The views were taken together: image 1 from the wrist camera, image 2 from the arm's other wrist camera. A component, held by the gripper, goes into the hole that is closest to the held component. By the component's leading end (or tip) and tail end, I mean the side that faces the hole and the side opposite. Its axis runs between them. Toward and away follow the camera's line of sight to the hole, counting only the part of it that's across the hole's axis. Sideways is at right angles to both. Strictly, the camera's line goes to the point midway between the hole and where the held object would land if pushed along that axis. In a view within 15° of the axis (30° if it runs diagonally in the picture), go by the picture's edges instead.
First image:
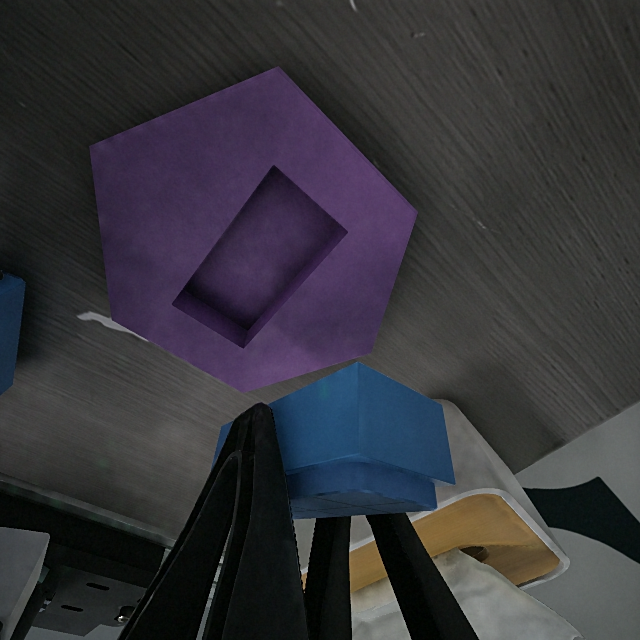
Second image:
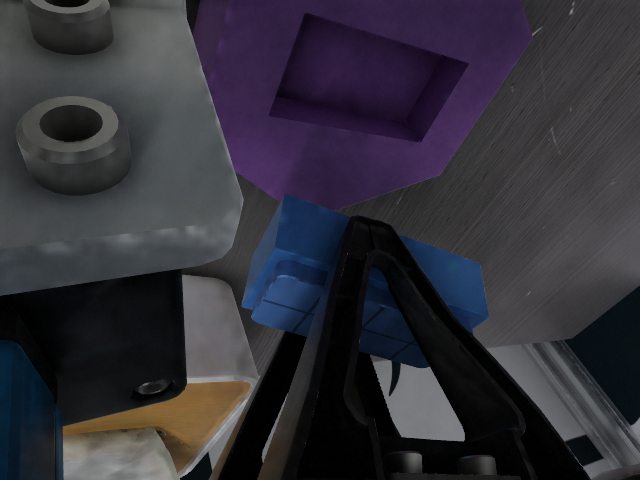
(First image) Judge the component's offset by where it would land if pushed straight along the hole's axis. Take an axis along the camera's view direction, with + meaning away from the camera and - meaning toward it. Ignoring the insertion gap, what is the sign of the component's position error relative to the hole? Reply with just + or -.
+
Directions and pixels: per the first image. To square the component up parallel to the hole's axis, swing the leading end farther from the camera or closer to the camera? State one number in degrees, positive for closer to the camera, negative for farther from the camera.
-24
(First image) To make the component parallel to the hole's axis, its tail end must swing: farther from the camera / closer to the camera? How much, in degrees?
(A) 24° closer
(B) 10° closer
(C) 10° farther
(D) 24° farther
A
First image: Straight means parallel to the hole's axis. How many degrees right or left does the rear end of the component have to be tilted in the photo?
4° right.
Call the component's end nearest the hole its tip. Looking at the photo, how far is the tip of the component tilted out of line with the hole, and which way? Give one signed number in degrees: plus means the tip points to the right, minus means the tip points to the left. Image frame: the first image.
4°
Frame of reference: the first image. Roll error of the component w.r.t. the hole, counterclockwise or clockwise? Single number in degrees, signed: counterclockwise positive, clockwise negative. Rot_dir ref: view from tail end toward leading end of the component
1
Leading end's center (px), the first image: [318, 416]
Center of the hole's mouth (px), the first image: [256, 269]
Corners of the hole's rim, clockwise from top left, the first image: [273, 164], [348, 232], [243, 349], [171, 304]
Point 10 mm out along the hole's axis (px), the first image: [253, 280]
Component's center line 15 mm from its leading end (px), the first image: [314, 470]
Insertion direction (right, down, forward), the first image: [-0.06, -0.50, 0.87]
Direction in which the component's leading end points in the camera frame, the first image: [0.06, -0.80, 0.60]
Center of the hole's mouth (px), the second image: [372, 88]
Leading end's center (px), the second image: [363, 259]
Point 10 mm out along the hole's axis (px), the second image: [385, 104]
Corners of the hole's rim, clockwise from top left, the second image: [305, 12], [469, 63], [420, 142], [268, 116]
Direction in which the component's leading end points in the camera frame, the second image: [0.09, -0.76, 0.64]
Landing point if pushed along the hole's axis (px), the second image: [314, 166]
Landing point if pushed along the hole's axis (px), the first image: [311, 332]
